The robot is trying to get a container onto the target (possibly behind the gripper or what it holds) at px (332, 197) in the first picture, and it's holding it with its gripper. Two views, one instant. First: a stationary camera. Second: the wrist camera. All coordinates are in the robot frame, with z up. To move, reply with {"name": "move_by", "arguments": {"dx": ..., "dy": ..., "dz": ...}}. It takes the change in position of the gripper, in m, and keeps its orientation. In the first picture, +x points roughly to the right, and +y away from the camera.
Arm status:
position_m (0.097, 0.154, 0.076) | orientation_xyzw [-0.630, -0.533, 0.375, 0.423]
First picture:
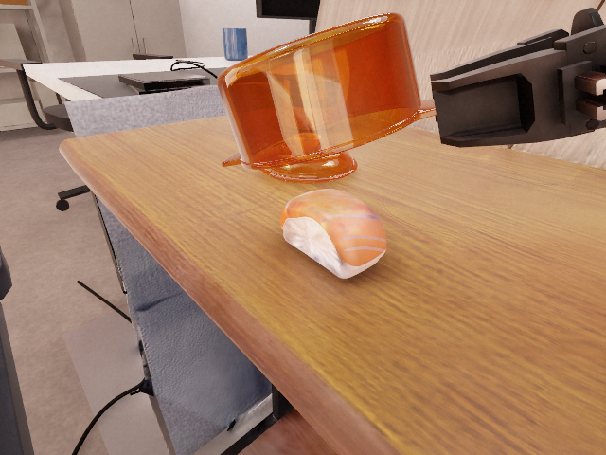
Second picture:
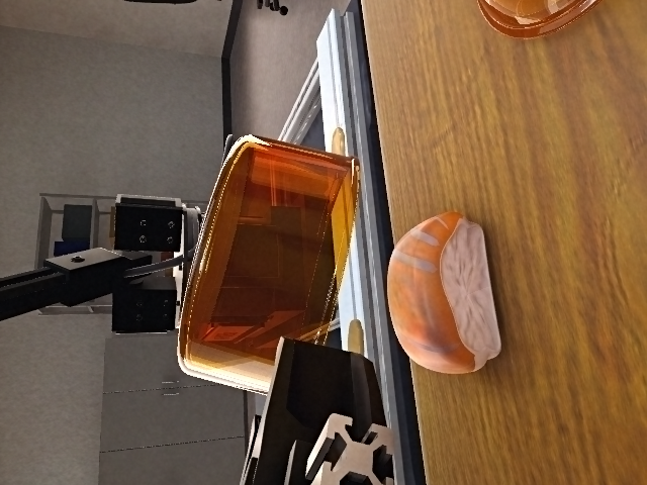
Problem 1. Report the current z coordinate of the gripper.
0.076 m

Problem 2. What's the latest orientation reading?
[-0.630, -0.533, 0.375, 0.423]
